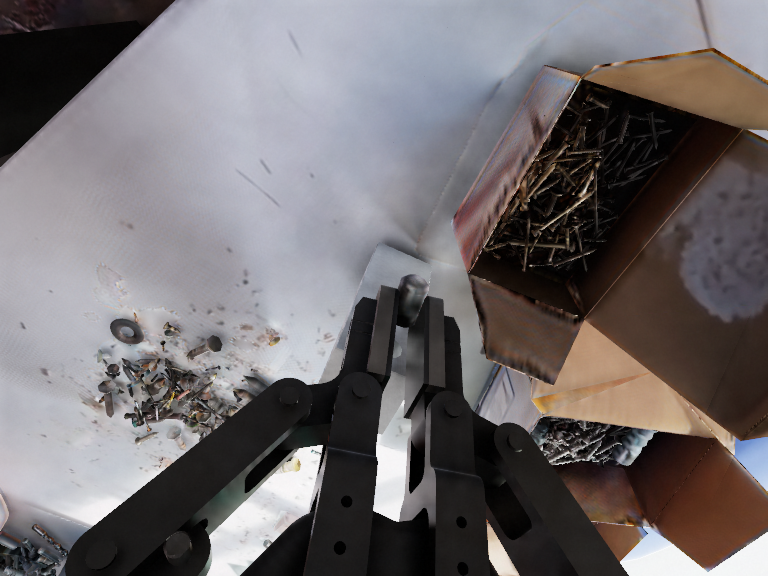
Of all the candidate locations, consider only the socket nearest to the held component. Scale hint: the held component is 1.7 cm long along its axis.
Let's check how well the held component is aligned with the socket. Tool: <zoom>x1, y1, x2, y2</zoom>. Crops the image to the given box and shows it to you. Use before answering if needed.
<zoom>330, 260, 460, 390</zoom>
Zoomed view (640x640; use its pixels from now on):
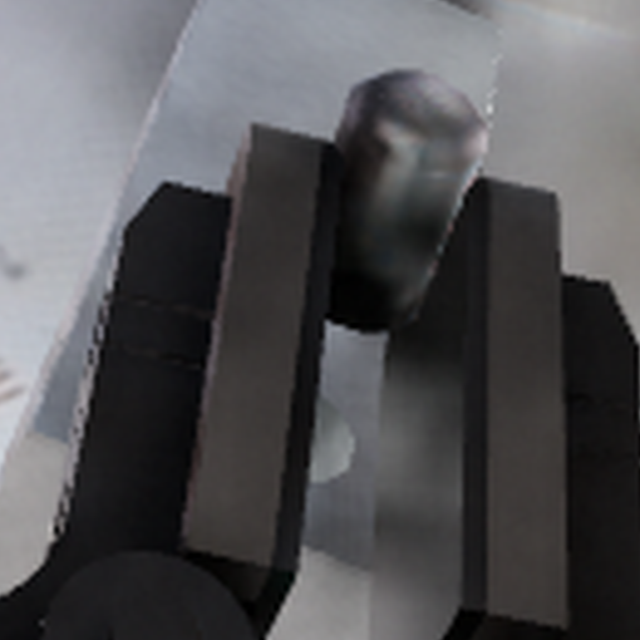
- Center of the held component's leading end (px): (356, 284)
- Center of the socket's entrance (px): (279, 423)
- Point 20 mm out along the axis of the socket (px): (382, 232)
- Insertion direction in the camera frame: [-0.37, 0.77, 0.52]
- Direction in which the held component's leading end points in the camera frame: [-0.24, 0.76, 0.60]
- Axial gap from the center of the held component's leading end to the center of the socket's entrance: 16.8 mm
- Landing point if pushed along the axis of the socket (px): (270, 444)
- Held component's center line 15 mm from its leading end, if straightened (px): (442, 125)
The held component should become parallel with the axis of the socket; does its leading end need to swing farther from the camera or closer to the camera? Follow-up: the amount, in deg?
Closer, 6 degrees
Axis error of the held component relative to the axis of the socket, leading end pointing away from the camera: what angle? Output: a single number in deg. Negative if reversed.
+6
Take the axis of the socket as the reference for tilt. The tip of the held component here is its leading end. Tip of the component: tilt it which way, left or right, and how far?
6° to the left
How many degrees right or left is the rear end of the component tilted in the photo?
6° left.
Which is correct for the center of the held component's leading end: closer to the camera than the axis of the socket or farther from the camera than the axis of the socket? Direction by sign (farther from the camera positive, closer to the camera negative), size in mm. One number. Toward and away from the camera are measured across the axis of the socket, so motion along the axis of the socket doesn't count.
-2.8
